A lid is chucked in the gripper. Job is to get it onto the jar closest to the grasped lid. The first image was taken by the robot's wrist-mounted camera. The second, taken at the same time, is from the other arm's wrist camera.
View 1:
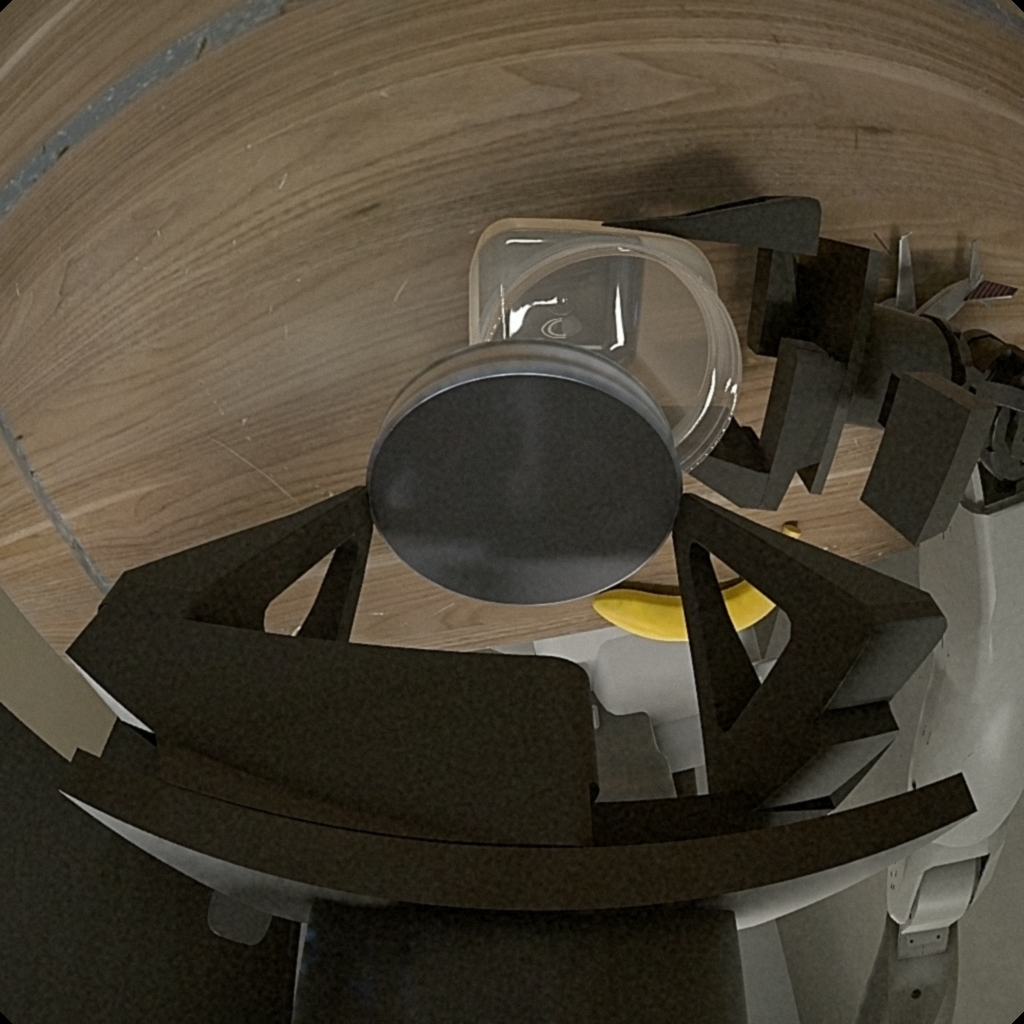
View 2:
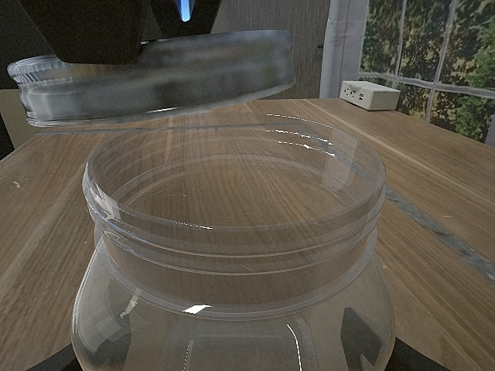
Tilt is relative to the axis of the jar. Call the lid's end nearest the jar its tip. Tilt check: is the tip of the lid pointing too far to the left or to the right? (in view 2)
right
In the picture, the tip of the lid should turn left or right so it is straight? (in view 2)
left
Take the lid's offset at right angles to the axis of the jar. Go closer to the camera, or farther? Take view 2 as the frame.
Closer.
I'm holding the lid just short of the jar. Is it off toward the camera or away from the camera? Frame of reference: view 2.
It's off away from the camera.
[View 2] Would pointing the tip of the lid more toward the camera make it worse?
Yes
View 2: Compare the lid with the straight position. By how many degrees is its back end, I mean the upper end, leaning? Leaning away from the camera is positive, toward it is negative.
+5°
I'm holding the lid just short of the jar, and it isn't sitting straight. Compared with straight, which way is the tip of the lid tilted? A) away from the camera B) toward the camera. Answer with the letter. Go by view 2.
B
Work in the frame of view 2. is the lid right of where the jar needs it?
no
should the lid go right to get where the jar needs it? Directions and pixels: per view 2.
yes
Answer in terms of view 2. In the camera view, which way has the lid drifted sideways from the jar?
To the left
